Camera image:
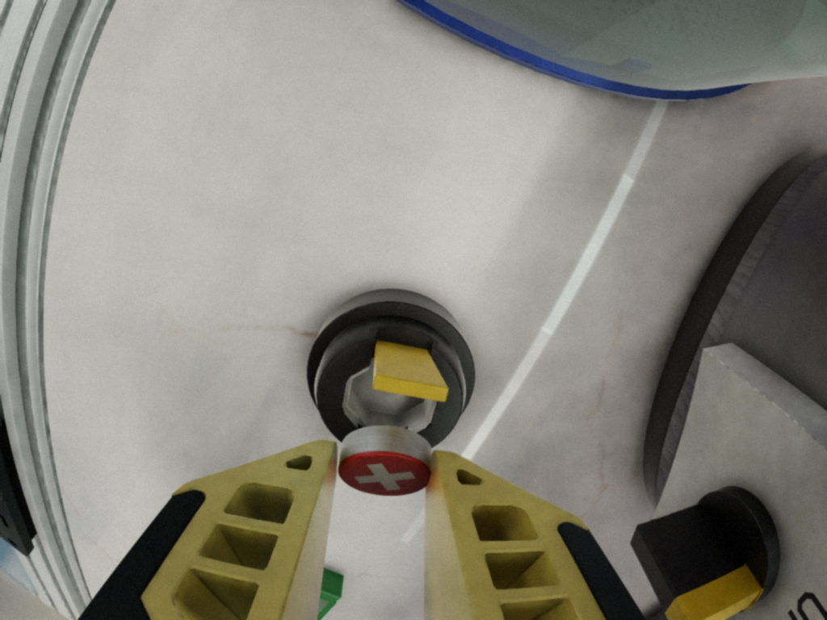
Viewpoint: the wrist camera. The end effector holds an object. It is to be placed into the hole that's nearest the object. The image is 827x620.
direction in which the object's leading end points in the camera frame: [0.02, -0.64, 0.77]
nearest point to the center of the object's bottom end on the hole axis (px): (386, 449)
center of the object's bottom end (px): (386, 449)
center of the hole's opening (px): (388, 409)

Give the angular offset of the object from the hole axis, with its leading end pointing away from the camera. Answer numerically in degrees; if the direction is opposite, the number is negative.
-20

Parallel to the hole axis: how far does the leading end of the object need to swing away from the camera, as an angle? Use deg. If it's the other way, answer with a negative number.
20
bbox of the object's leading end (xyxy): [342, 424, 431, 469]
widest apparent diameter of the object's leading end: 90 px
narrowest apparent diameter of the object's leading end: 45 px
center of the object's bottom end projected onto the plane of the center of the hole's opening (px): (388, 409)
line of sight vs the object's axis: 60°
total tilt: 20°
